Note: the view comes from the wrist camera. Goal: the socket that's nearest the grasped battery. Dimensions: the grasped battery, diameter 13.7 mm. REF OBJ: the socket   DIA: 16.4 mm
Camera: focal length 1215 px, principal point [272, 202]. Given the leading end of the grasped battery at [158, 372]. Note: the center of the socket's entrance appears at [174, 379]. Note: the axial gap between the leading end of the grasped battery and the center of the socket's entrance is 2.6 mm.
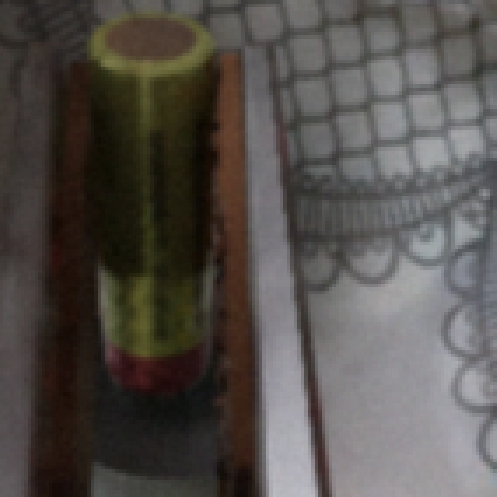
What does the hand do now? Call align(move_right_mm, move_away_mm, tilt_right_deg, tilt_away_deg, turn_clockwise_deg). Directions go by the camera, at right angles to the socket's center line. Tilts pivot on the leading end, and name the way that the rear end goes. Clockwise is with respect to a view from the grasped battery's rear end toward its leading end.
align(2.1, 1.0, -1, -1, 0)
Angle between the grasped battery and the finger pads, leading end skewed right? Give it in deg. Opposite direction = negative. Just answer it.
0
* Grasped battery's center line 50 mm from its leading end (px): [151, 39]
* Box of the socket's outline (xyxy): [113, 337, 234, 425]
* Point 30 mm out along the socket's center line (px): [166, 204]
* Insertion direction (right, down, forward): [-0.02, 0.79, 0.61]
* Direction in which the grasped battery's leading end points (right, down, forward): [-0.04, 0.80, 0.59]
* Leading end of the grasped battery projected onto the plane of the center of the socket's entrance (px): [159, 385]
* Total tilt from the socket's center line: 2°
